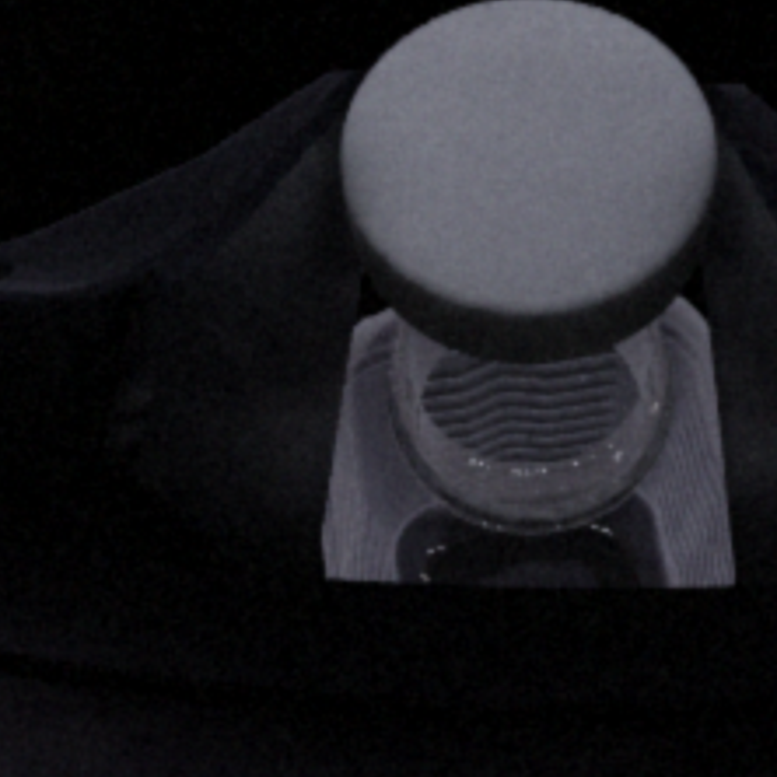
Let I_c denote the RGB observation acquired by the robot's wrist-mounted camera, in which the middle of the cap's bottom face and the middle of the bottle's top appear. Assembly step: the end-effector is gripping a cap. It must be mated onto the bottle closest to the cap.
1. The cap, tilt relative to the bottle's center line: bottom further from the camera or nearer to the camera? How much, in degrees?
2° nearer
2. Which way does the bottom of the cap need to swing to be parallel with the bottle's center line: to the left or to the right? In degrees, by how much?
0°
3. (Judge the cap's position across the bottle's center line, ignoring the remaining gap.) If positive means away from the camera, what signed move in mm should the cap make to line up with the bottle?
-5 mm
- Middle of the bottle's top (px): (528, 349)
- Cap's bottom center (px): (529, 200)
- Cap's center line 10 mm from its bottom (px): (528, 151)
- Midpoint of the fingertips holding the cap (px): (532, 64)
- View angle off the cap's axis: 31°
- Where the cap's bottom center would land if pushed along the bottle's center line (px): (533, 315)
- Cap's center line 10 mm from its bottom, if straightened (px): (528, 154)
